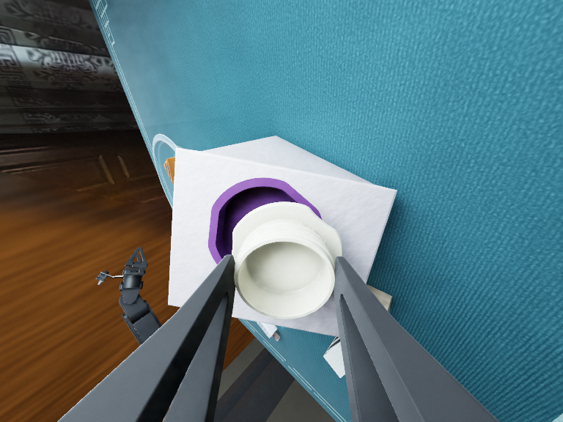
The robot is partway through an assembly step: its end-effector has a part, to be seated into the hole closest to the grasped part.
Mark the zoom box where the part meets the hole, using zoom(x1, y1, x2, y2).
zoom(100, 140, 350, 390)
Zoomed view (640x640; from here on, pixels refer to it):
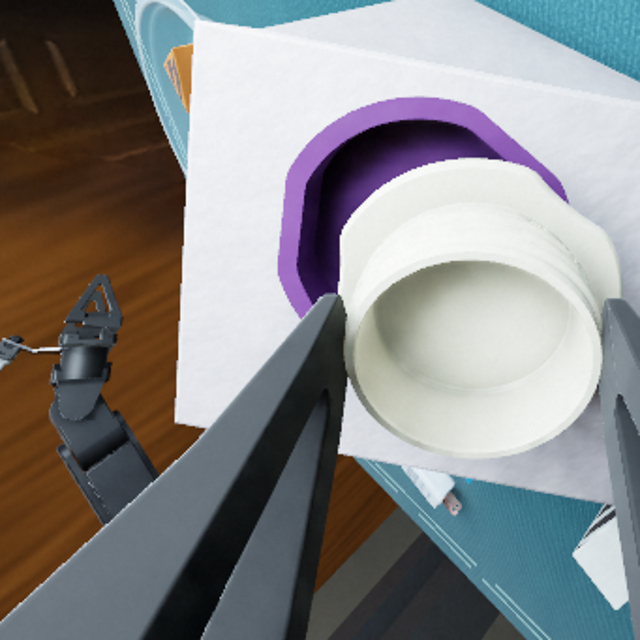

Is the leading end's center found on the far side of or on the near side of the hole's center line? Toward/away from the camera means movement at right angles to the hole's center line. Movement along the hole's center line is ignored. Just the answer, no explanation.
far side

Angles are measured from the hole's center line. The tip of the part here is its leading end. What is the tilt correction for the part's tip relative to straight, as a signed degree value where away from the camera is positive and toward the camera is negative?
+7°

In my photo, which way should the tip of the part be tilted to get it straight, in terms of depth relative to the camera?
Away from the camera

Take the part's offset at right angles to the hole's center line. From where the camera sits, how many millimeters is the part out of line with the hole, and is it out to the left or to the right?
13.9 mm, to the right

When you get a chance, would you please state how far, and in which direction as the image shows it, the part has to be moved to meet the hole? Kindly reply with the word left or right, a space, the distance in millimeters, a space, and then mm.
left 13.9 mm

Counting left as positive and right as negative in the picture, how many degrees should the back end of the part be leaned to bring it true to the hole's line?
2°

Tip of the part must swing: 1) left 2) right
2
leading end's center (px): [474, 293]
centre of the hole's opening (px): [422, 250]
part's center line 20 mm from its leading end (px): [472, 355]
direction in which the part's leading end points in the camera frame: [0.03, -0.35, 0.94]
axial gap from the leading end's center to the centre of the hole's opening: 16.0 mm
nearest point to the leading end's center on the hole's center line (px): [412, 277]
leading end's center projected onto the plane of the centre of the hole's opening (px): [475, 264]
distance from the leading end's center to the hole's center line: 13.9 mm
